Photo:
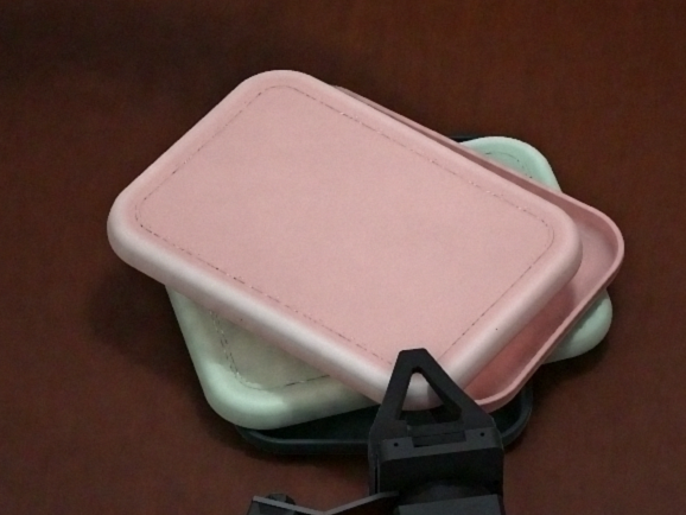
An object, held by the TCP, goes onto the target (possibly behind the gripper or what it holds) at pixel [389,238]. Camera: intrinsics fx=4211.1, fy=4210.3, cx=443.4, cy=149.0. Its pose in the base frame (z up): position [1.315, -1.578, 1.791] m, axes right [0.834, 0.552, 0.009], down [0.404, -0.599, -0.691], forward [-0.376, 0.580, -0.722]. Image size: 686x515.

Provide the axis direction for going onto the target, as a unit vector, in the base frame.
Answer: [0.00, 0.00, -1.00]

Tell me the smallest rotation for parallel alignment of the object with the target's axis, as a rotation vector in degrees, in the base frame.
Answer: [0, 0, 0]

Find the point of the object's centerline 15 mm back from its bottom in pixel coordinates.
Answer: (344, 222)

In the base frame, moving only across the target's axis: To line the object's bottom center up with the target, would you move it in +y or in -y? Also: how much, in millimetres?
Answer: +y, 29.4 mm

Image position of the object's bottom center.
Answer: (344, 241)

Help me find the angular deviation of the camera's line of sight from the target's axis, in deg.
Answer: 43 deg

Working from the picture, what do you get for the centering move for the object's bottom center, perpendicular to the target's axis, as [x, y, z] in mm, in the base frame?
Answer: [10.1, 29.4, 0.0]

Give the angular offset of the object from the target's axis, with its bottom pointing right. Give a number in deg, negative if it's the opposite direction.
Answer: +1

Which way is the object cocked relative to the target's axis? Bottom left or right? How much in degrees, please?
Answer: right, 1 deg

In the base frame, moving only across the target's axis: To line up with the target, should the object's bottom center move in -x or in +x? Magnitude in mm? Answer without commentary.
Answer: +x, 10.1 mm

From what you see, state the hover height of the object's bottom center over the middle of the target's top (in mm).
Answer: 18.4 mm

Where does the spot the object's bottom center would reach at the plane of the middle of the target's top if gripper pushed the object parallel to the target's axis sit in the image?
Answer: (344, 263)

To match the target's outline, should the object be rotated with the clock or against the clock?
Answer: against

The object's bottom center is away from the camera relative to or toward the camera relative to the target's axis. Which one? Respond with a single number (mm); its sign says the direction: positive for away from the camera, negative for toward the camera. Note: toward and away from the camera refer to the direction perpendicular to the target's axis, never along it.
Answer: -18.5

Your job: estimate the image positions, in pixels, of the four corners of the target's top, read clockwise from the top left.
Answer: (301, 66), (648, 233), (483, 425), (129, 244)
